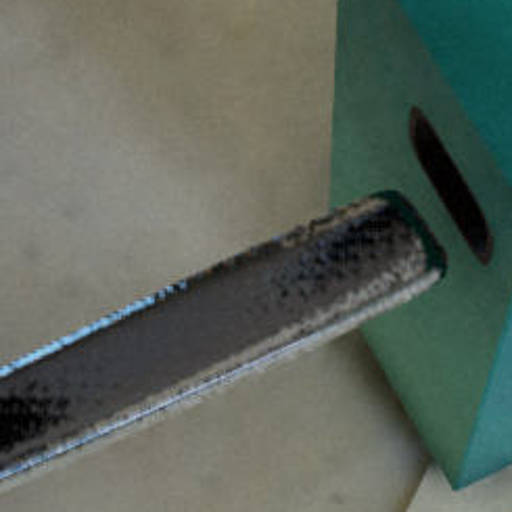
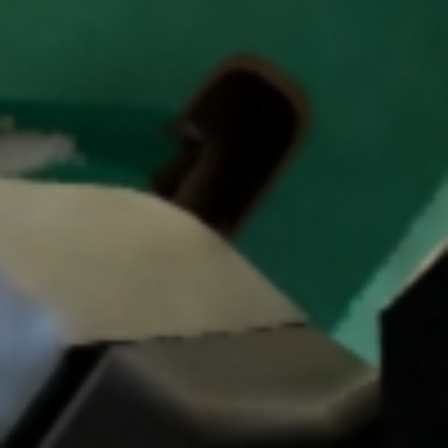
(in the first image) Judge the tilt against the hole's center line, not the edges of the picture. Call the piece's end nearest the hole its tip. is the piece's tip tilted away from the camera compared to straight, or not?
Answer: yes
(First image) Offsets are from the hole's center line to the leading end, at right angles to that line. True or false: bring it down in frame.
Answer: False
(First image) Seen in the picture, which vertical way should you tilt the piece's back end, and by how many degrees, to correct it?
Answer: Up, 3°
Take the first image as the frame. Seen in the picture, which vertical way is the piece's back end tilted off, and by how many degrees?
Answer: Down, 3°
